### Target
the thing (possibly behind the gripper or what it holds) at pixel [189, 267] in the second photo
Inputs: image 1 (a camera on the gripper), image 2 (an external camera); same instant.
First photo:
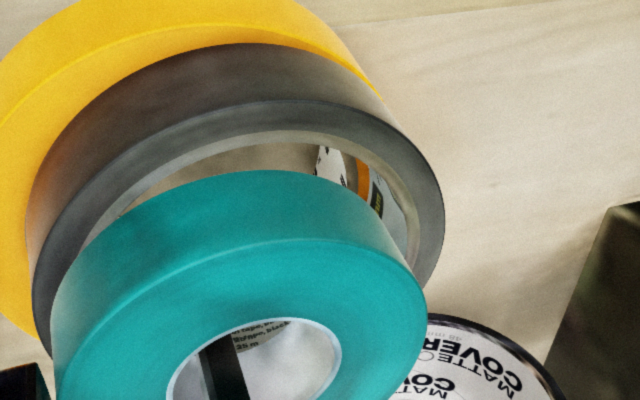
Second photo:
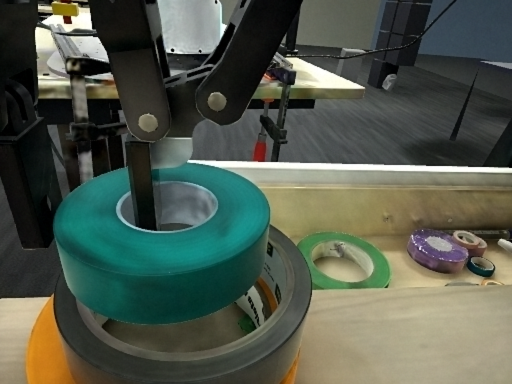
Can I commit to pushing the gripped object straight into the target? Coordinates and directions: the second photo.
Not yet. Shift the gripped object 6.9 mm right and 3.0 mm closer to the camera. Then guide it straight in.
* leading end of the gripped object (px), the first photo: x=232, y=305
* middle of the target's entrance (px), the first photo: x=254, y=280
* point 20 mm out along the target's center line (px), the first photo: x=281, y=348
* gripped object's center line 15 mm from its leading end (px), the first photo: x=250, y=360
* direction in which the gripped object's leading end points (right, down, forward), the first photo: [-0.33, -0.63, 0.71]
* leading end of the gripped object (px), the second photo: x=171, y=247
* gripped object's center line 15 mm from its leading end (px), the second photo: x=169, y=215
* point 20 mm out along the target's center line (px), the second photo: x=189, y=225
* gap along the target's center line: 7.8 mm
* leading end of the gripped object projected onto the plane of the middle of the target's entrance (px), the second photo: x=171, y=263
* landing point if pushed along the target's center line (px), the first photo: x=223, y=279

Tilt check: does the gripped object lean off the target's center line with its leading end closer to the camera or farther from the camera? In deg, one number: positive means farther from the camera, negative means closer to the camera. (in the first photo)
0

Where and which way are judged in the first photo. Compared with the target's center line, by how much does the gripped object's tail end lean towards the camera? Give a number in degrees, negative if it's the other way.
0
